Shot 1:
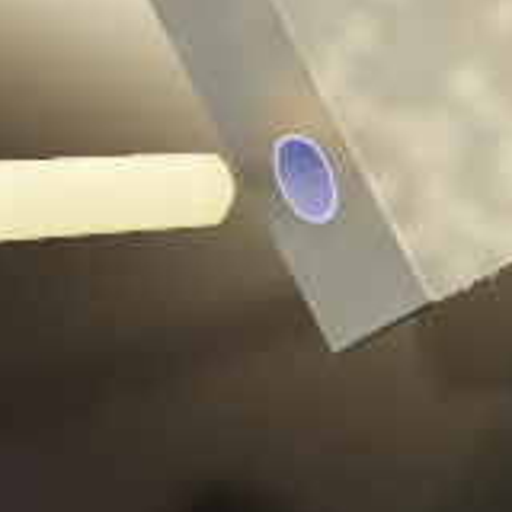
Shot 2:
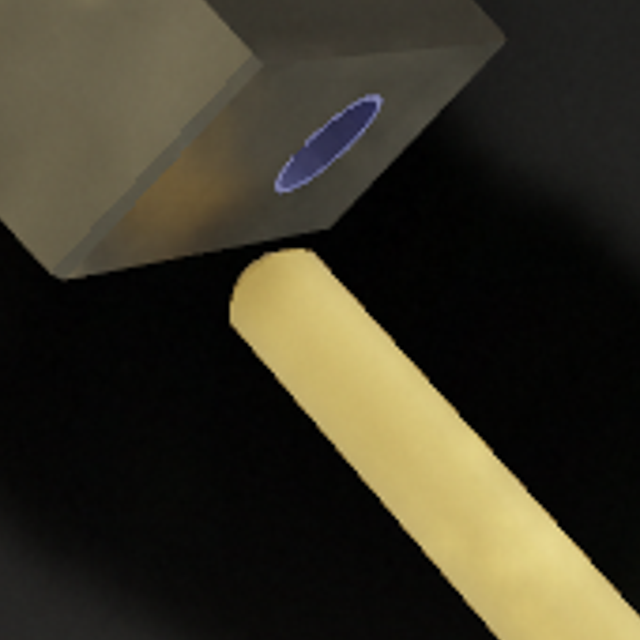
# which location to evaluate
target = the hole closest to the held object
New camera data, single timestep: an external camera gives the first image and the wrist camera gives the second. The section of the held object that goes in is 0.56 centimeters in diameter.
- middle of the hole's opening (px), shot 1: [304, 178]
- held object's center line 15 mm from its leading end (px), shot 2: [442, 483]
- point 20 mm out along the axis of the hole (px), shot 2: [601, 439]
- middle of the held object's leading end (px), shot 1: [221, 188]
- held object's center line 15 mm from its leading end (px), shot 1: [50, 198]
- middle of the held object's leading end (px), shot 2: [262, 277]
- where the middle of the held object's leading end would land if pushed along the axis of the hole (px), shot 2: [224, 236]

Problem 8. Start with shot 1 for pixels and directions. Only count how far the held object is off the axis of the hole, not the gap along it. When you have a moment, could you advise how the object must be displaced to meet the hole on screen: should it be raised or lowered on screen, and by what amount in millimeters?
Lowered, 2 mm

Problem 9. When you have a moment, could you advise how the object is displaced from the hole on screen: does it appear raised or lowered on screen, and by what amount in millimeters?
Raised, 2 mm
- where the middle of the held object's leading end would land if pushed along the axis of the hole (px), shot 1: [249, 175]
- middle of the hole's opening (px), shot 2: [328, 144]

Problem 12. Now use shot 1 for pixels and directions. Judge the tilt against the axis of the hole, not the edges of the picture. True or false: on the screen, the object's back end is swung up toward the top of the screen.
True
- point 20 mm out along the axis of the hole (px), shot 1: [92, 277]

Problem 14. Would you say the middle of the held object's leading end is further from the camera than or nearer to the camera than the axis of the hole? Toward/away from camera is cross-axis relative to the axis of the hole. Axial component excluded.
further
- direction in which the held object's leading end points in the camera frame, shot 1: [0.78, -0.06, 0.62]

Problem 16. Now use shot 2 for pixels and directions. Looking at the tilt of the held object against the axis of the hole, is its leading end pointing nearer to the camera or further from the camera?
further
